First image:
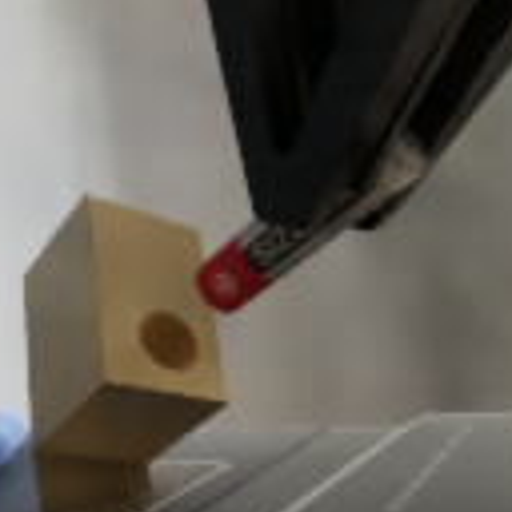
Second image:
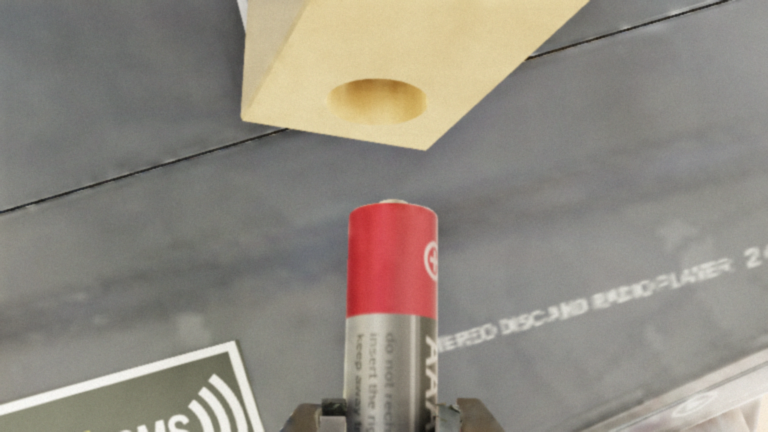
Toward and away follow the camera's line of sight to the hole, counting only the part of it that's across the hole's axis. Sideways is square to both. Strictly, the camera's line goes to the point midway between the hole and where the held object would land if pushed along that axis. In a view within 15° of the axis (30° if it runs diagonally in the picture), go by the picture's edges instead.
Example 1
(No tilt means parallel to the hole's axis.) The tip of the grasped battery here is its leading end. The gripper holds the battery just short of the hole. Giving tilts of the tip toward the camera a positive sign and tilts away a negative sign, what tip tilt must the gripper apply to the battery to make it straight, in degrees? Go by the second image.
-4°
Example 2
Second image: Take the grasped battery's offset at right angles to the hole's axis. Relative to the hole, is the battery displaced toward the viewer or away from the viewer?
Toward the viewer
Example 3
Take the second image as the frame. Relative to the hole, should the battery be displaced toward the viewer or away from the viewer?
Away from the viewer
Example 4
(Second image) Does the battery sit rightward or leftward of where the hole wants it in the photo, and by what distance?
Rightward, 2 mm
